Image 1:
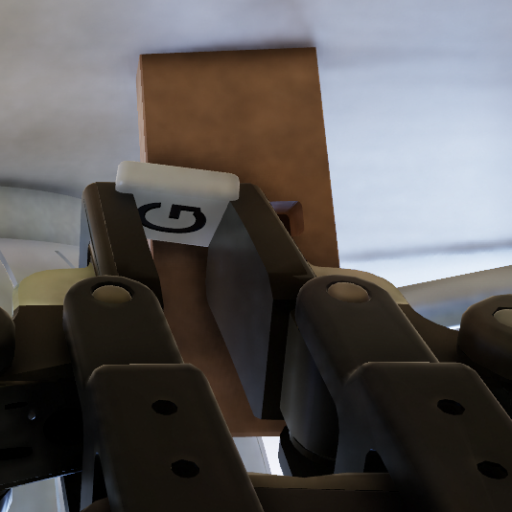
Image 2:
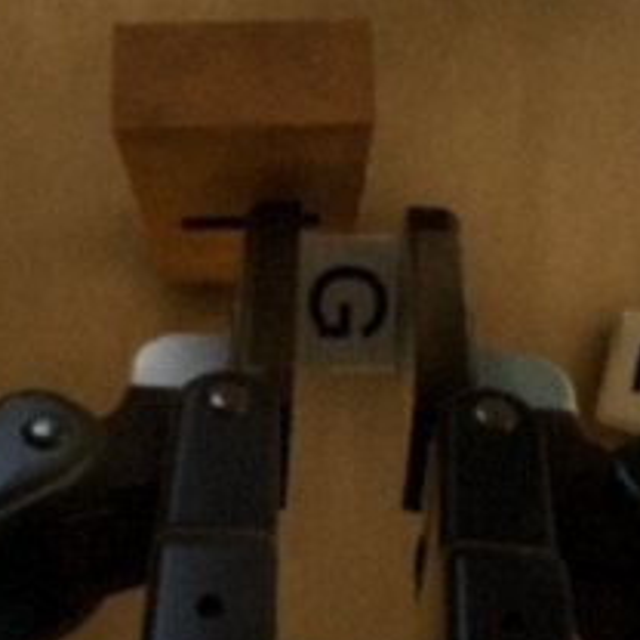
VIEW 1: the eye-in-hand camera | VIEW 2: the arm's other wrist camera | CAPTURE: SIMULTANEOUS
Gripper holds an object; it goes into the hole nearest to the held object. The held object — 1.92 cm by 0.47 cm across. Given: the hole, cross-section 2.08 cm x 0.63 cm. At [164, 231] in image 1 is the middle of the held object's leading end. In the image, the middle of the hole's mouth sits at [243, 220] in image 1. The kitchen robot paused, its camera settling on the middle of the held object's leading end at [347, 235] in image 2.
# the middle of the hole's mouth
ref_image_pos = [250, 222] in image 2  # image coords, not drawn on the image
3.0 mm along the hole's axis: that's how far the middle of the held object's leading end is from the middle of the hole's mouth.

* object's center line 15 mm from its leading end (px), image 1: [175, 190]
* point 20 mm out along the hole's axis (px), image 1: [262, 195]
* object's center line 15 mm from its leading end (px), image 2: [343, 339]
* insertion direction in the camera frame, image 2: [-0.04, -0.94, 0.35]
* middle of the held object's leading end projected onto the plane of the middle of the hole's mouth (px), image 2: [346, 215]
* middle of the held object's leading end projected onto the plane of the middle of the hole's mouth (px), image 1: [163, 234]

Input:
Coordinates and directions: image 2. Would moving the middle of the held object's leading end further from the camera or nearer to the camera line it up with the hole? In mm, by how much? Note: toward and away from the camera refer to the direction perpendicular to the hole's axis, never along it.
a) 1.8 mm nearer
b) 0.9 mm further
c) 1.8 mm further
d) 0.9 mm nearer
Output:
c

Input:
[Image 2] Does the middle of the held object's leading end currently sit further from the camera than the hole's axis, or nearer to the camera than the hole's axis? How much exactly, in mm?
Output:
nearer, 1.8 mm

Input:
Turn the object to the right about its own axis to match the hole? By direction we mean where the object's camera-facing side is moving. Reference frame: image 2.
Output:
no

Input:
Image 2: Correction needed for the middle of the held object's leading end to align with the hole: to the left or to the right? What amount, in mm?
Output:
left, 14.0 mm

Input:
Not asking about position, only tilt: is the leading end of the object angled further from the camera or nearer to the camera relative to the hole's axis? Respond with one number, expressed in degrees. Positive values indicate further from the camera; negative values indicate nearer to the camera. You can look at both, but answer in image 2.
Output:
-14.9

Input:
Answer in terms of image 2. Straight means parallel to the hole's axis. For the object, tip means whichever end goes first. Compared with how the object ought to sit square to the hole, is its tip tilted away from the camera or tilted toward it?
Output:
Toward it

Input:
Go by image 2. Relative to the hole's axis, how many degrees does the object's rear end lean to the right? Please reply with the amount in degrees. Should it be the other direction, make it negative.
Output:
-3.7

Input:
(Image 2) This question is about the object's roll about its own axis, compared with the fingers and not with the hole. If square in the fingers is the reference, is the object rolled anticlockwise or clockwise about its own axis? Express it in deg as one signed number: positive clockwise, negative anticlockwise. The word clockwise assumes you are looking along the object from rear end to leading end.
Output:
9.1

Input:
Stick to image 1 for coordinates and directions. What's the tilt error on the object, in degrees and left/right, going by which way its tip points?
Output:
3.1° left

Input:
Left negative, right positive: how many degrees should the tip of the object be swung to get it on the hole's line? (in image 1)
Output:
3.1°

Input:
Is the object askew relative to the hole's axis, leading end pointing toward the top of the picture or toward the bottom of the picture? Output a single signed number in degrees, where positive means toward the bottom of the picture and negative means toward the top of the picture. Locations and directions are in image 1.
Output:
15.0

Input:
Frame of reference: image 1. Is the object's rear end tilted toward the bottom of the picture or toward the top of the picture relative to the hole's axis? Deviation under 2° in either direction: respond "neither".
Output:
up
